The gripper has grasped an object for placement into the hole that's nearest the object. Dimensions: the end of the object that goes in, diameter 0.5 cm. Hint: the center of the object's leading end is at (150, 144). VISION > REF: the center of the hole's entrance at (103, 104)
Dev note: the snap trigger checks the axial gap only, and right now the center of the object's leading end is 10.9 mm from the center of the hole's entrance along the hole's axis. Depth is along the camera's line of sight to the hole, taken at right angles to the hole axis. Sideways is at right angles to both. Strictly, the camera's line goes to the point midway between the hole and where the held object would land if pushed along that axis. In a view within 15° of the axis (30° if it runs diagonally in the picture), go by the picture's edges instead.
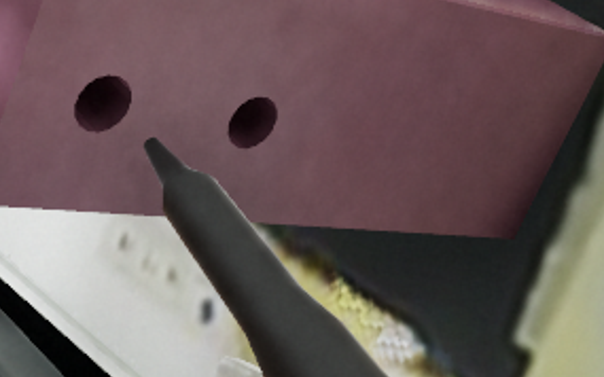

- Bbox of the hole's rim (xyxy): [74, 75, 131, 132]
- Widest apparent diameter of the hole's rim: 64 px
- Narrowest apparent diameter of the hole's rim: 49 px
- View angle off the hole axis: 40°
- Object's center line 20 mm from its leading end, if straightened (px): (289, 282)
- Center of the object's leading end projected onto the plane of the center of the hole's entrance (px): (90, 84)
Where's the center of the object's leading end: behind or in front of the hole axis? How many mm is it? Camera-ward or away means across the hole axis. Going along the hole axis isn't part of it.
In front, 2.6 mm
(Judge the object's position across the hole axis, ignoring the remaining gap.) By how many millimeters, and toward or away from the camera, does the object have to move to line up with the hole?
2.6 mm away from the camera.
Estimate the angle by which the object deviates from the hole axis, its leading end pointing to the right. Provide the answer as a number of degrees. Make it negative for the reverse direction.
6
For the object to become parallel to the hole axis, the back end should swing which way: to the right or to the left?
Right
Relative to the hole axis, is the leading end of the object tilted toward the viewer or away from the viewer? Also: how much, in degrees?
Toward, 4°
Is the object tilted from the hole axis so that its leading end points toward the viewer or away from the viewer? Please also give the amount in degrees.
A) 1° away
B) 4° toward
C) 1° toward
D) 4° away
B
